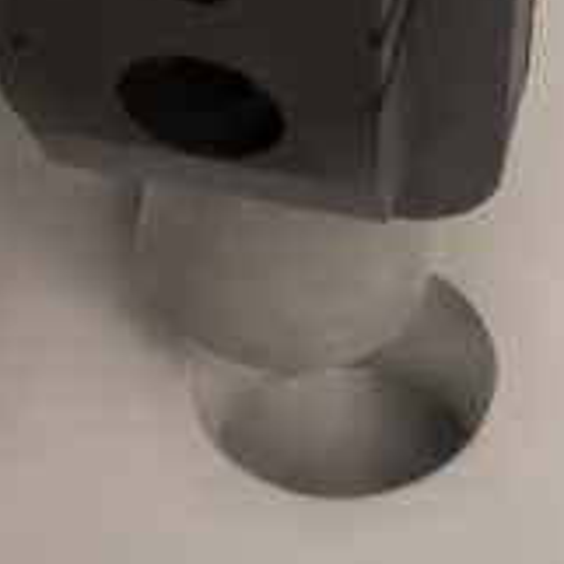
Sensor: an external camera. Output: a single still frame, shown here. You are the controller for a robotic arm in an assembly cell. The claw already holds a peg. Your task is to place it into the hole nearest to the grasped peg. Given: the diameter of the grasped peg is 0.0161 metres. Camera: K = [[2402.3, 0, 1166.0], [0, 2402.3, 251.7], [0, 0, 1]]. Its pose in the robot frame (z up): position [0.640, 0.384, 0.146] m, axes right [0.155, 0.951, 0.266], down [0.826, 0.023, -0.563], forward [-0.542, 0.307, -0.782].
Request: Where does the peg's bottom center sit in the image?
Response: (284,257)
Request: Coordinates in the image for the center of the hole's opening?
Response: (345,367)
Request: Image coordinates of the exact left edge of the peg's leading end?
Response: (135,248)
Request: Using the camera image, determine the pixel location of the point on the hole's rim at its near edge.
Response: (348,495)
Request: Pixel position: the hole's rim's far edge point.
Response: (342,248)
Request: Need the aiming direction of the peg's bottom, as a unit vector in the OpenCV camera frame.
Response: [-0.41, 0.54, 0.74]
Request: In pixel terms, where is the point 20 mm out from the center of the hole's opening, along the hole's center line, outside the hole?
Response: (345,165)
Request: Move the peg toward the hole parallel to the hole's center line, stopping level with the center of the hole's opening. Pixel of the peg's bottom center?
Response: (285,277)
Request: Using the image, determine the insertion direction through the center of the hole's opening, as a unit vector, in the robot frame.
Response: [0.00, 0.00, -1.00]
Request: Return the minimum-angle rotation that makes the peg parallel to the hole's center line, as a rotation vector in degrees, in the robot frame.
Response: [9, -1, 0]
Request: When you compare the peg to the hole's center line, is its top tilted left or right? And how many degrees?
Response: right, 9°
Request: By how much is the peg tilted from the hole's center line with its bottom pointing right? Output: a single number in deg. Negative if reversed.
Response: -9
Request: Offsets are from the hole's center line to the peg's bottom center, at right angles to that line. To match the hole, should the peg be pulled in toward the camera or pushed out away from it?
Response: Pulled in
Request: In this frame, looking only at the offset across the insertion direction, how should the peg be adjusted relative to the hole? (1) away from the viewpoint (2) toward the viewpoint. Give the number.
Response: 2
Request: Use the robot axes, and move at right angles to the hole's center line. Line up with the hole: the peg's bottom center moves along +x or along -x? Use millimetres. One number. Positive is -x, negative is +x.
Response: -6.3
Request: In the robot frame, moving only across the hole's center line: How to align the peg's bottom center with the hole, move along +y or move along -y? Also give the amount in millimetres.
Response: +y, 3.5 mm
